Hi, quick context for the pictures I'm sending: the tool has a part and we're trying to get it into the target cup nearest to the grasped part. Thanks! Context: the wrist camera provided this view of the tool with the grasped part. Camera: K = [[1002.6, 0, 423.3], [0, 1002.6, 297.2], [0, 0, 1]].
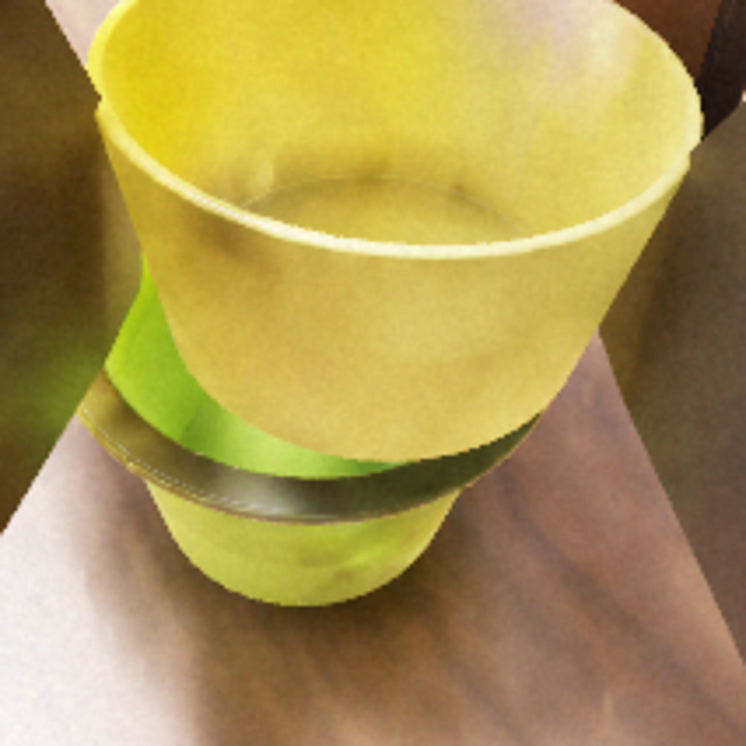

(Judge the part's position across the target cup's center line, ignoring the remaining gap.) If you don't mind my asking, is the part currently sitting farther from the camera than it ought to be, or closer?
closer
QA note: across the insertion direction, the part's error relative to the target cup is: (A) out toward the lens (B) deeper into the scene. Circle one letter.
A
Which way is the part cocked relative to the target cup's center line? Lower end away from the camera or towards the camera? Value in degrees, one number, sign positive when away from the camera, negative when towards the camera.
-4
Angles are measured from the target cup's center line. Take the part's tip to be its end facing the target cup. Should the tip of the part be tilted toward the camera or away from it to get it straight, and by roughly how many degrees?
Away from the camera, 4°
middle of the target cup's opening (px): (315, 294)
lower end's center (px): (378, 300)
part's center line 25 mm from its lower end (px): (398, 91)
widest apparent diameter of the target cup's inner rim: 434 px
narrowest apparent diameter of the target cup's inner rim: 313 px
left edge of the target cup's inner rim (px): (97, 275)
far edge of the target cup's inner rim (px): (330, 160)
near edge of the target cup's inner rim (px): (294, 474)
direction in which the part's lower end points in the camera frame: [-0.10, 0.73, 0.67]
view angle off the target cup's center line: 44°
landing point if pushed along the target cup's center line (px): (374, 332)
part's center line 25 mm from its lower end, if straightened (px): (401, 102)
